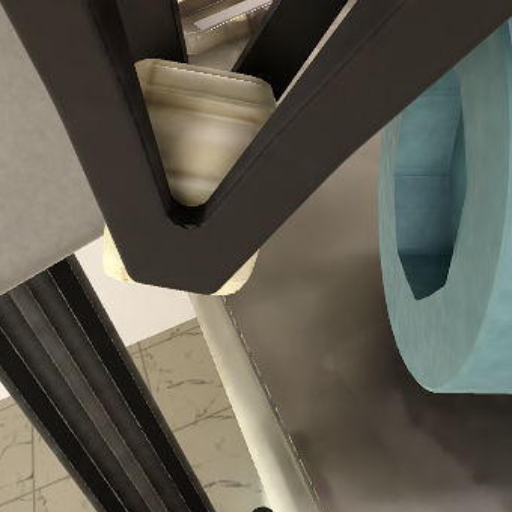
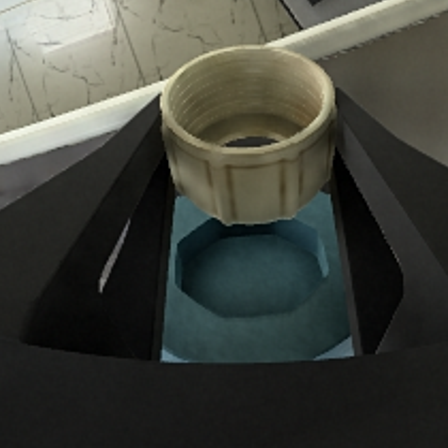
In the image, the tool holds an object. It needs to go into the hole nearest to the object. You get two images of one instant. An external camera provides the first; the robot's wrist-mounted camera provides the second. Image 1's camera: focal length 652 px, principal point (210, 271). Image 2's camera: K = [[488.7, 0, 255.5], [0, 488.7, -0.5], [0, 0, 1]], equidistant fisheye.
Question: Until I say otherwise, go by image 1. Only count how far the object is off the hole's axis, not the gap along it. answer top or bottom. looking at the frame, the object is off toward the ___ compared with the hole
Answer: bottom

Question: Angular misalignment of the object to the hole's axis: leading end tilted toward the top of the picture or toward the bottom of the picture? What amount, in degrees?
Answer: down, 9°

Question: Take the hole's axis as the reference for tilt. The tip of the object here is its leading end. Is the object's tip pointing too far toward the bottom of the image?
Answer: Yes

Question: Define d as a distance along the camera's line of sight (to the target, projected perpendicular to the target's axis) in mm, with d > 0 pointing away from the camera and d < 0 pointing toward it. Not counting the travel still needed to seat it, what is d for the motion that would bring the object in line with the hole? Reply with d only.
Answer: -4.1

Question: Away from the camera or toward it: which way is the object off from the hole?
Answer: away

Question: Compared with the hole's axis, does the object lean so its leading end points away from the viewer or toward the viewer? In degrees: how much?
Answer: away, 6°

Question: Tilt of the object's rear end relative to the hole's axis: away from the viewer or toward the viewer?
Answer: toward
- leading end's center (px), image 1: (258, 192)
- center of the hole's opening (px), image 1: (423, 178)
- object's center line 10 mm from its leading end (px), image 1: (203, 184)
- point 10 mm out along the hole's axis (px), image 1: (364, 178)
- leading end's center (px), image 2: (252, 169)
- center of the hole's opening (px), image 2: (250, 258)
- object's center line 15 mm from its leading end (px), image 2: (249, 125)
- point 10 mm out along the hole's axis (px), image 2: (247, 233)
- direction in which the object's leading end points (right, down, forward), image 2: [0.05, 0.88, 0.47]
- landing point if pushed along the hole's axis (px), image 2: (258, 247)
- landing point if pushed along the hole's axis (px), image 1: (416, 192)

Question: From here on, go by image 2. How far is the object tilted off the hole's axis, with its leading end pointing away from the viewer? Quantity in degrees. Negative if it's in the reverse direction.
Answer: 11

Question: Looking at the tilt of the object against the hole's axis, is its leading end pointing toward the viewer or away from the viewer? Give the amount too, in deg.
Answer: away, 11°
